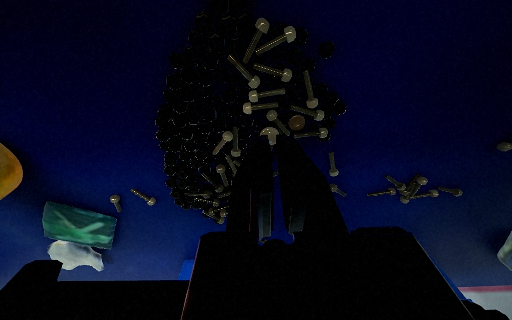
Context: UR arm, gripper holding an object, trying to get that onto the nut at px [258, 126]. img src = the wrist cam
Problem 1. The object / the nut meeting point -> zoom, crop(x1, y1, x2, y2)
crop(210, 90, 310, 190)
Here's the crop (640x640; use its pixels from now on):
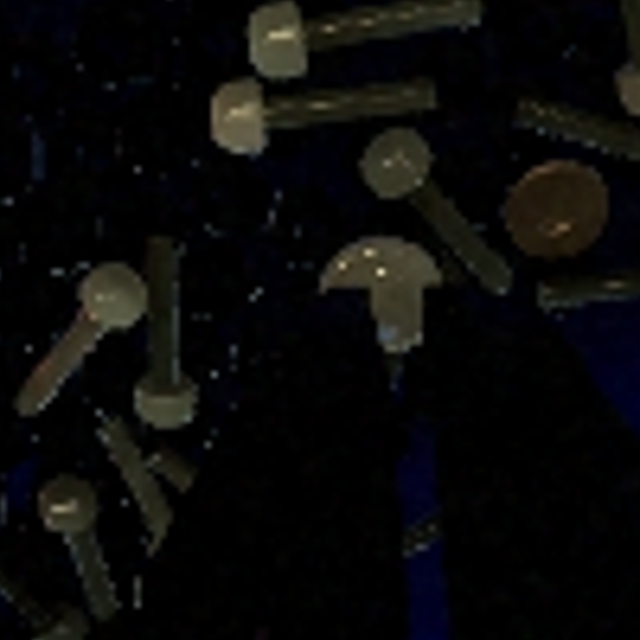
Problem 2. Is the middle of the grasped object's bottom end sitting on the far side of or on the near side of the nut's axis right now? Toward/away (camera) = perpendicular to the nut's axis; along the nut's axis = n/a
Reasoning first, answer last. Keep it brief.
Leading end at [379, 292], nut at [310, 231]
Gap along the axis ≈ 7.8 mm
Pushed straight on, it lands at [373, 256]
Its miss has a component of 33.8 px to the far side
Scale that way ≈ 9.34 px/mm
Offset = 33.8 / 9.34 = 3.6 mm
Answer: Far side
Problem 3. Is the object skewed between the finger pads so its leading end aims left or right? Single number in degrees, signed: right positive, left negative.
-1
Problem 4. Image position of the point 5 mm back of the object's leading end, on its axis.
[383, 318]
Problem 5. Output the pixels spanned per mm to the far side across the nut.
9.5
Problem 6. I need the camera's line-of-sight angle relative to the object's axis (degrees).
29
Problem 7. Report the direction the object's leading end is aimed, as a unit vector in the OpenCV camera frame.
[-0.02, -0.59, 0.81]
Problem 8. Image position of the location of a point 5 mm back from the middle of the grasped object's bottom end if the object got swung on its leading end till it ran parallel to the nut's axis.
[384, 317]
